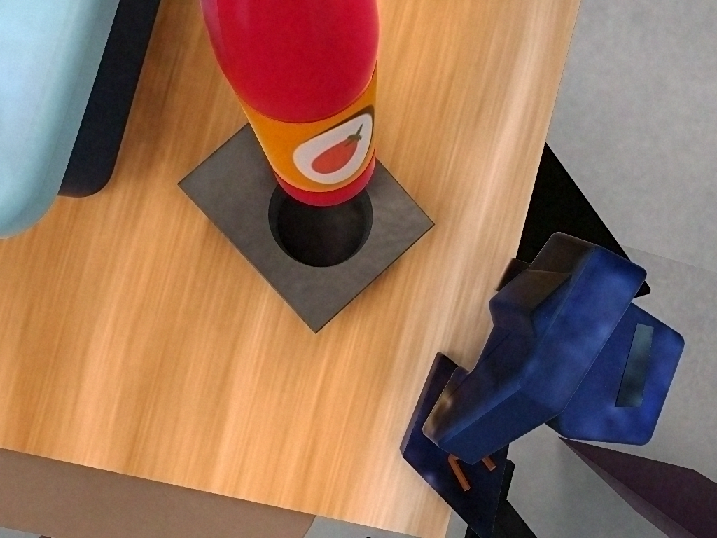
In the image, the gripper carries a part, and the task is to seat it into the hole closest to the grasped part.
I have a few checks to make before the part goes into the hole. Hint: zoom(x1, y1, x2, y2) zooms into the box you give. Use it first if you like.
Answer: zoom(130, 30, 520, 420)
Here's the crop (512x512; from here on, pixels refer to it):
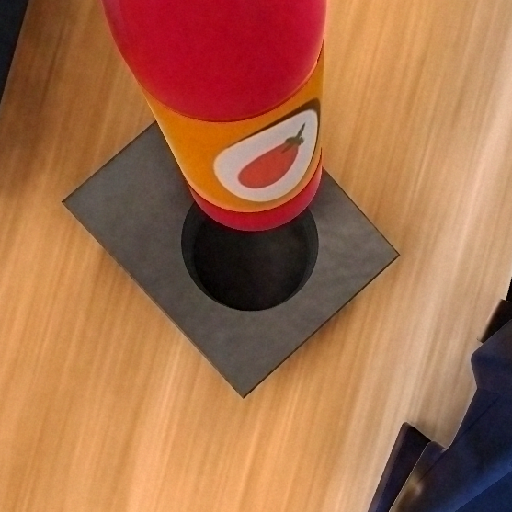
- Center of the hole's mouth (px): (250, 242)
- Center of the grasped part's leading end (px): (255, 170)
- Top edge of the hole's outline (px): (250, 173)
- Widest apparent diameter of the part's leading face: 132 px
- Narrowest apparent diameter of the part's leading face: 120 px
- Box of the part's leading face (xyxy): [189, 111, 320, 233]
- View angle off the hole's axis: 7°
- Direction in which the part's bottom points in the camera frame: [0.02, 0.22, 0.98]

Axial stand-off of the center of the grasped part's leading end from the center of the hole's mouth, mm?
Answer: Can't tell exactly when looking along the axis: about 0 to 14 mm. A side view would help.
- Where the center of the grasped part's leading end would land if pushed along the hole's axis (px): (254, 181)
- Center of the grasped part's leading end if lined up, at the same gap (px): (250, 237)
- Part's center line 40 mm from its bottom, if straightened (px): (255, 111)

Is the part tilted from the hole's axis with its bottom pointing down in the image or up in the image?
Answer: Down

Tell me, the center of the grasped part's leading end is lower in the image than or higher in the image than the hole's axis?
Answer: Higher

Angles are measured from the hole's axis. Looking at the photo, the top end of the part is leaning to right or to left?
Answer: left

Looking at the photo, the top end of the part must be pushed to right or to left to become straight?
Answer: right

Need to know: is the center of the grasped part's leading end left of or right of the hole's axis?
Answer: Right

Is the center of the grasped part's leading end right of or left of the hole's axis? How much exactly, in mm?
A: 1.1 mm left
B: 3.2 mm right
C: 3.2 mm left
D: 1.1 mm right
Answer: D
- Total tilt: 15°
